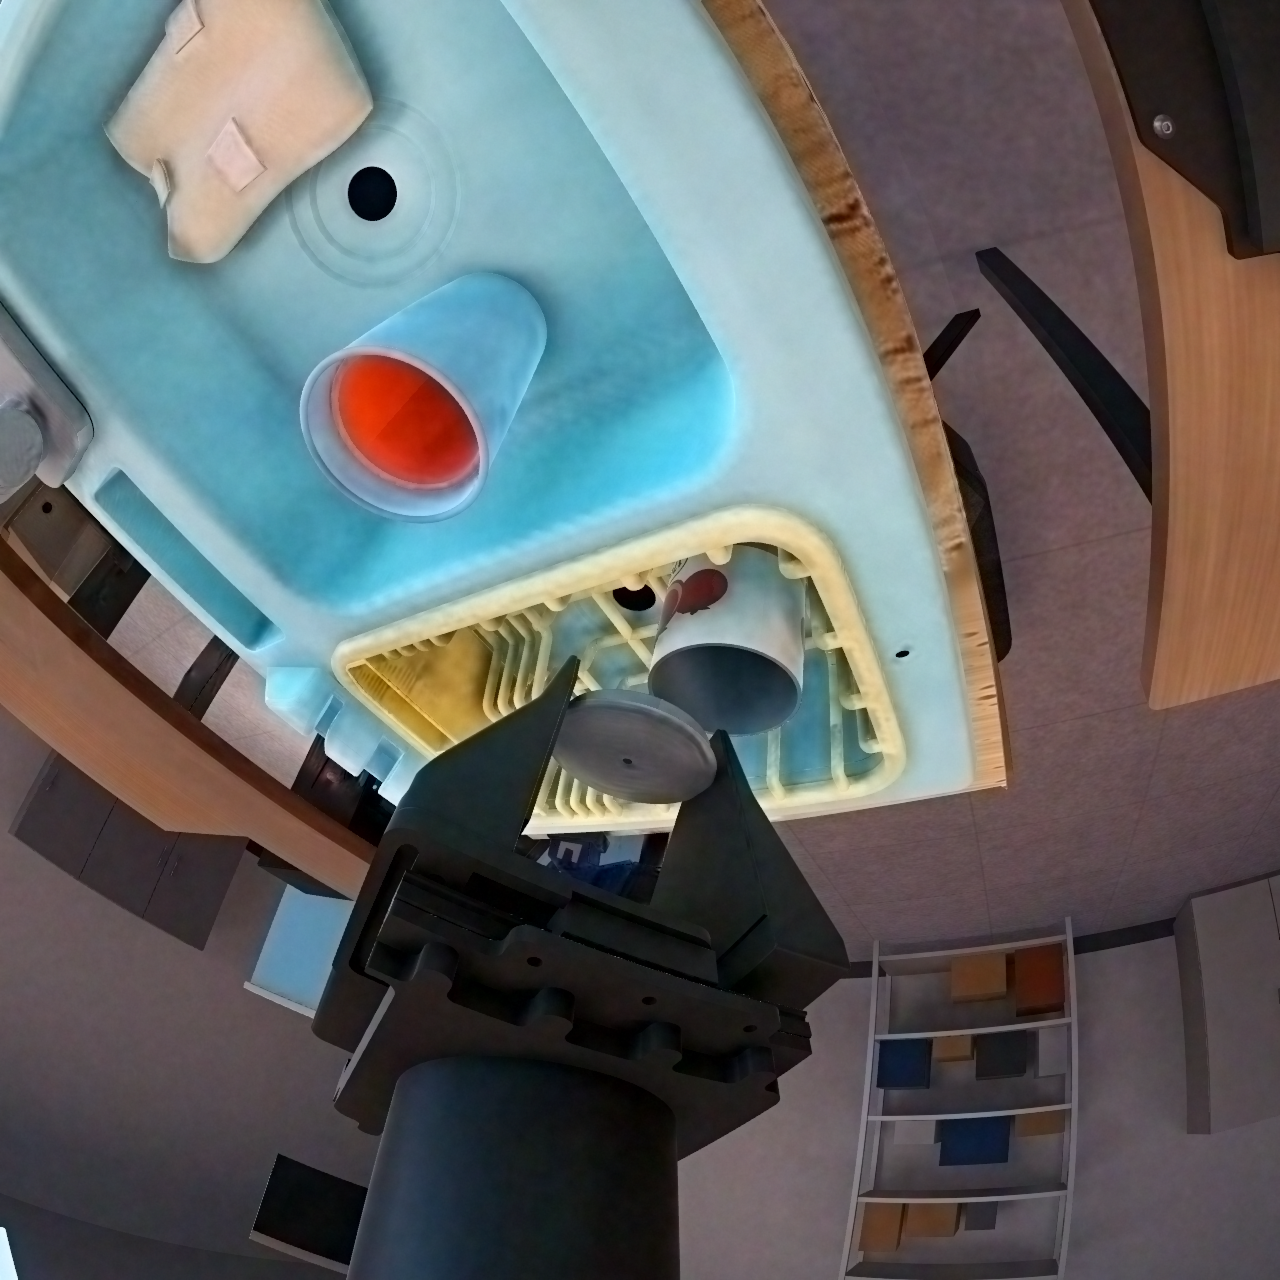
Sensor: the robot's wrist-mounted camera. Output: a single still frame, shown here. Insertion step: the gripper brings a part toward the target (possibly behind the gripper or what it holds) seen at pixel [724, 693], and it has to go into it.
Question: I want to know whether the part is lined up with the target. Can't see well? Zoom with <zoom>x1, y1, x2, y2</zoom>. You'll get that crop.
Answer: <zoom>350, 440, 860, 950</zoom>
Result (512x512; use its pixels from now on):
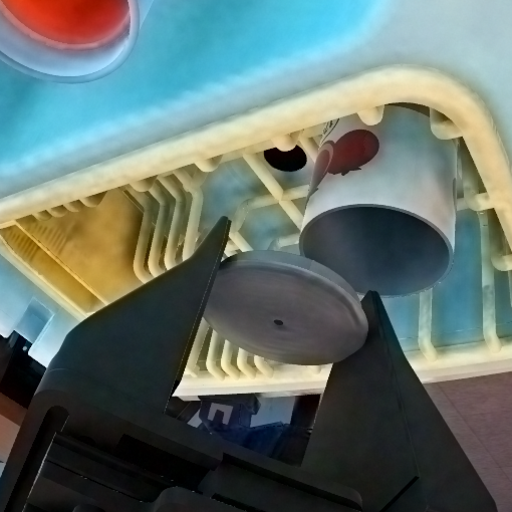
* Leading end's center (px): (285, 299)
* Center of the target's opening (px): (375, 254)
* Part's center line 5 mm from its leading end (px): (281, 314)
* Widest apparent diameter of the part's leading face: 154 px
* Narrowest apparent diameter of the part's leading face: 85 px
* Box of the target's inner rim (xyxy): [302, 206, 449, 294]
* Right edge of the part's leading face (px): (361, 315)
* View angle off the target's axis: 54 deg
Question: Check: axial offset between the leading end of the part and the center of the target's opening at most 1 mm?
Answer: No
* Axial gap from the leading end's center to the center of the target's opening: 20 mm
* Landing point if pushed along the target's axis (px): (298, 241)
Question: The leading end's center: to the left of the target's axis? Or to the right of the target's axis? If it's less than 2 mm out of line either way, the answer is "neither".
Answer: Left
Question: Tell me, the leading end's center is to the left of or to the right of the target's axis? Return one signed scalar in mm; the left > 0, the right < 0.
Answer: 22
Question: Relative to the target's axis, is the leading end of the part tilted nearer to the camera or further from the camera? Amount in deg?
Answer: Further, 2 deg
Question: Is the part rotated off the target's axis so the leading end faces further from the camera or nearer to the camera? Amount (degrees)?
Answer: Further, 2 deg
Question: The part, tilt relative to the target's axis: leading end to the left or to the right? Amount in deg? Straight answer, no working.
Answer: Right, 3 deg
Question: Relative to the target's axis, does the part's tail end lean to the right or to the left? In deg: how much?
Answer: Left, 3 deg
